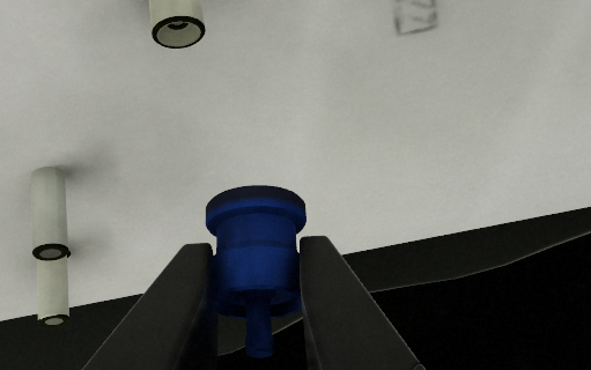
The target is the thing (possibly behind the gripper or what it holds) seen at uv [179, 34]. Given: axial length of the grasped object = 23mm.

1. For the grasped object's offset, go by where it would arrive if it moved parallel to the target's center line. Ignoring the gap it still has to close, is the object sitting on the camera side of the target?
No
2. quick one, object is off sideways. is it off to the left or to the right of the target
to the right
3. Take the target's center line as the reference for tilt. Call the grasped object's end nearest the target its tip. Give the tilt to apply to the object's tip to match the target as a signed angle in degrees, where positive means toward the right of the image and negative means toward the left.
-7°
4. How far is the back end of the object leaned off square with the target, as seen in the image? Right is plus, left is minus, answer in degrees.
-7°
